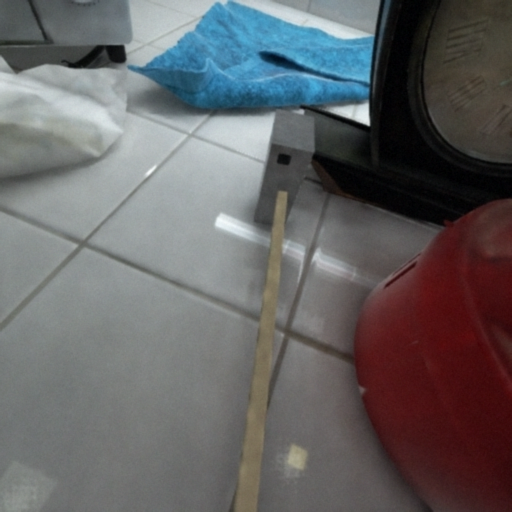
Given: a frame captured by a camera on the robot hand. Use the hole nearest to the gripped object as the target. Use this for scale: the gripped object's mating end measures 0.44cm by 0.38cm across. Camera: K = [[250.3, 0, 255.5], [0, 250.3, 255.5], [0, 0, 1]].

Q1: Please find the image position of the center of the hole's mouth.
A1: (284, 159)
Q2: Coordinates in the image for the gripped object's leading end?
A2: (282, 194)
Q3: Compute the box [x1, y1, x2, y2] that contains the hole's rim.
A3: [276, 152, 292, 165]
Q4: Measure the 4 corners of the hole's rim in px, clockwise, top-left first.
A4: (278, 152), (292, 155), (288, 165), (276, 163)
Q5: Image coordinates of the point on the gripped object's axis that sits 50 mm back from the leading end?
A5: (269, 301)
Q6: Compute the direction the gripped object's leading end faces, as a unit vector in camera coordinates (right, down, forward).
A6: [0.14, -0.81, 0.57]
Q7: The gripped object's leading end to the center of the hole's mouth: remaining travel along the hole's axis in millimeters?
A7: 17.9 mm
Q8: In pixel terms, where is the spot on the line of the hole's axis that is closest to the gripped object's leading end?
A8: (281, 186)
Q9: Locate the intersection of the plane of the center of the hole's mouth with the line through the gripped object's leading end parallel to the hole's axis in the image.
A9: (284, 168)
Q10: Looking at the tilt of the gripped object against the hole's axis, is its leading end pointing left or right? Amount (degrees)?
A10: Right, 1°
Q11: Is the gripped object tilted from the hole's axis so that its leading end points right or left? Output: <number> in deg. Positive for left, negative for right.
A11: -1
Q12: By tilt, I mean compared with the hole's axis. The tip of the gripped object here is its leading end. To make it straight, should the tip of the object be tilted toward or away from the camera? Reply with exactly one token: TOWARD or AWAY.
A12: TOWARD
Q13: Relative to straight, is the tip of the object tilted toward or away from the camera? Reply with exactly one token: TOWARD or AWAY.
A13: AWAY
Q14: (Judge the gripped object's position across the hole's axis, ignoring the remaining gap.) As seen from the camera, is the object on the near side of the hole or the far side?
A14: far
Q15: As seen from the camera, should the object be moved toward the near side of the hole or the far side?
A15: near
